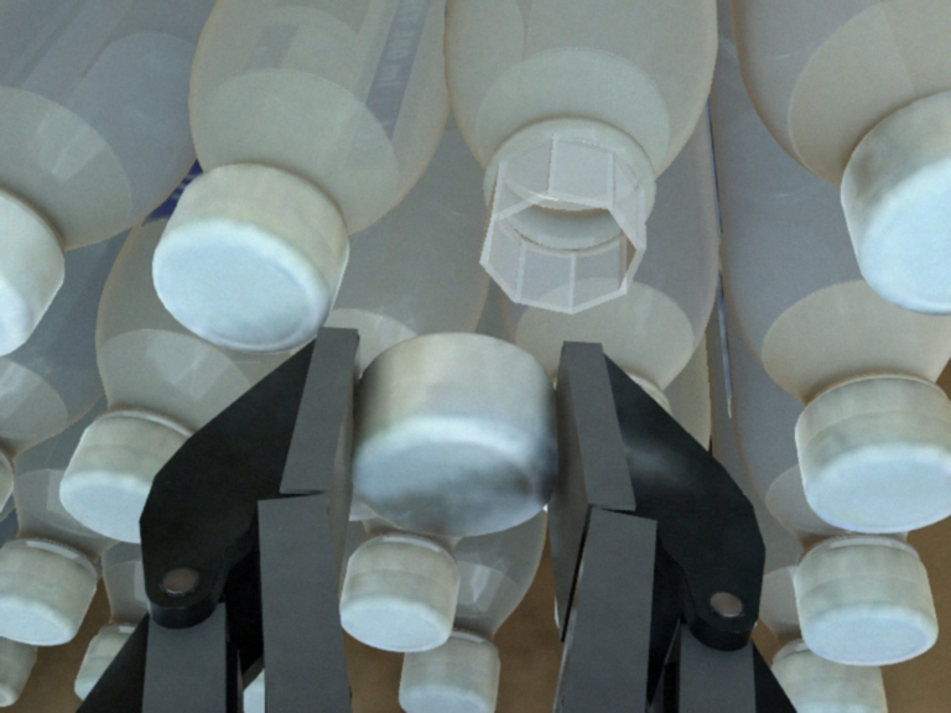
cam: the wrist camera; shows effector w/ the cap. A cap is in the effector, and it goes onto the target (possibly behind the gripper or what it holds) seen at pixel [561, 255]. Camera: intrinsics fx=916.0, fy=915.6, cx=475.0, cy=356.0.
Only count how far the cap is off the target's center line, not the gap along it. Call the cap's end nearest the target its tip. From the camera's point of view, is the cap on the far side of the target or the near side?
The far side
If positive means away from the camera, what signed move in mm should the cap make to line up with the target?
-17.2 mm
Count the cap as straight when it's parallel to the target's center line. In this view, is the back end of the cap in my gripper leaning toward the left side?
No
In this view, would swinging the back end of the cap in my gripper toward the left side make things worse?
No
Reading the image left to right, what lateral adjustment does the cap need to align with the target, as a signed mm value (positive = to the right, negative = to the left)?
+14.2 mm
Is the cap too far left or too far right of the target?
left
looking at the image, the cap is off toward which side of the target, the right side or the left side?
the left side
